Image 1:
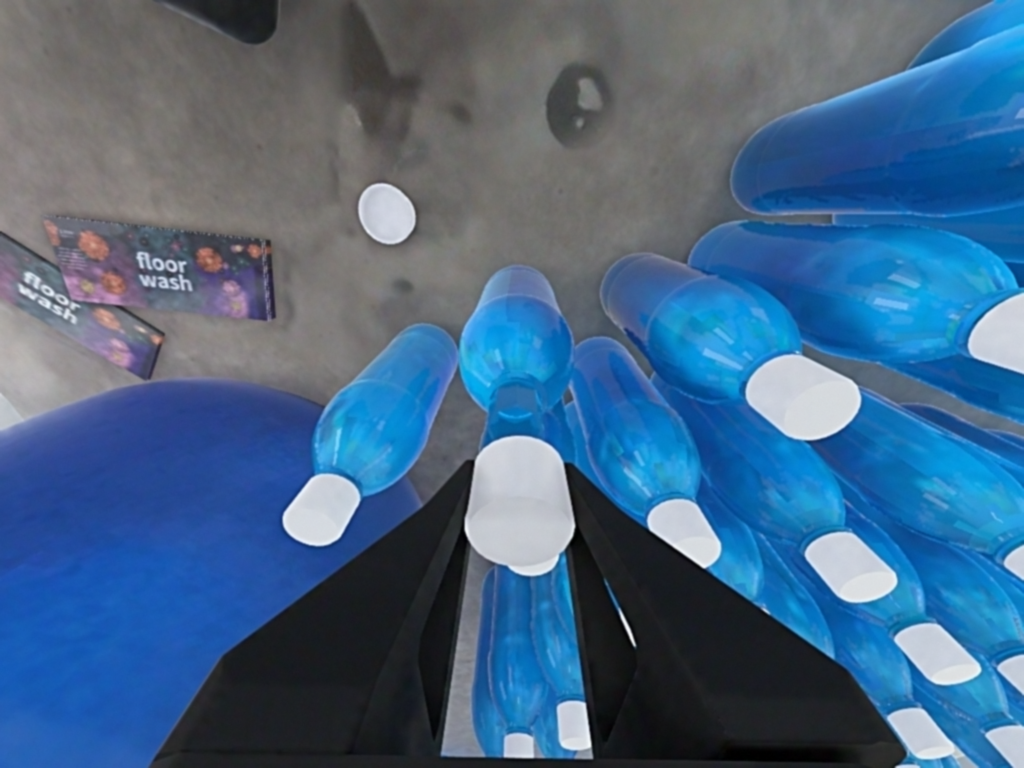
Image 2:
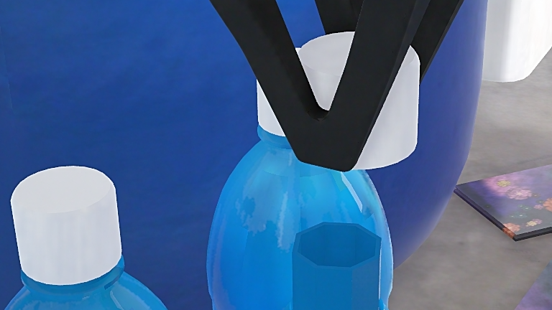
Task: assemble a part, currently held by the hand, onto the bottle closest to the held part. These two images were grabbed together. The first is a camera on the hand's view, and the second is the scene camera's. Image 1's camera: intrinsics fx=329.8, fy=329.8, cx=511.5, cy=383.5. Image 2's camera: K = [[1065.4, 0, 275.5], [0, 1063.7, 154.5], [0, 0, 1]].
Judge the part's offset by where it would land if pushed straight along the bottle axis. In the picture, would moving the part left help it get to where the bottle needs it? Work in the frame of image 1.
Yes
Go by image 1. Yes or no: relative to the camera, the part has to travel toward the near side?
No
